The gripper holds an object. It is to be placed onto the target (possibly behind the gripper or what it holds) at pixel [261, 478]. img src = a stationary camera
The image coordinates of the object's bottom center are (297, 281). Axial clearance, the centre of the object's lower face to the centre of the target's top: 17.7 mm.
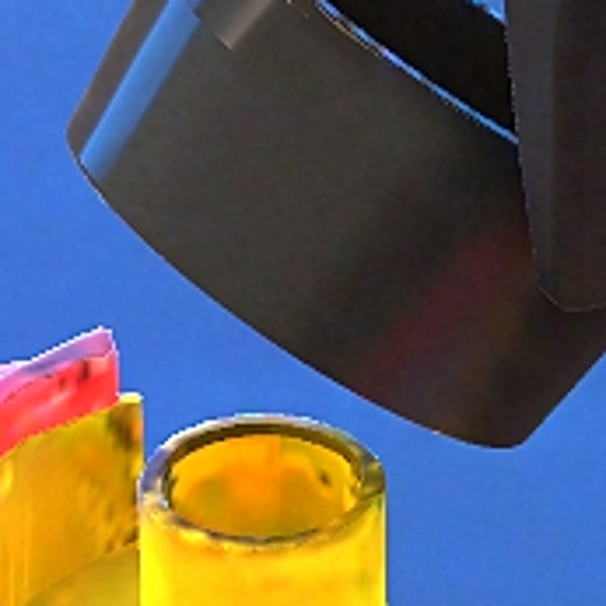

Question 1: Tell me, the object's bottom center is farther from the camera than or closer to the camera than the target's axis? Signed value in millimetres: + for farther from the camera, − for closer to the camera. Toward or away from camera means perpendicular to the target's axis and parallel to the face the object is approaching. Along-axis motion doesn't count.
1.5
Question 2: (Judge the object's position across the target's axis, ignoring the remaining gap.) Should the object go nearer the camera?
Yes
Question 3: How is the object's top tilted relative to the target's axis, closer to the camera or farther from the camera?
Farther
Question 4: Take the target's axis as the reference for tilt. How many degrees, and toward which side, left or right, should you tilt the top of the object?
35 degrees, left
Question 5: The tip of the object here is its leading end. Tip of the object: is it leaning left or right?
Left.
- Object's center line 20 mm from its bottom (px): (439, 76)
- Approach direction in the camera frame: [0.03, 0.85, 0.53]
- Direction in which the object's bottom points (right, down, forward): [-0.55, 0.80, 0.26]
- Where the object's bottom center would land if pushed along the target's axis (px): (300, 467)
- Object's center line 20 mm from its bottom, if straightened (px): (293, 59)
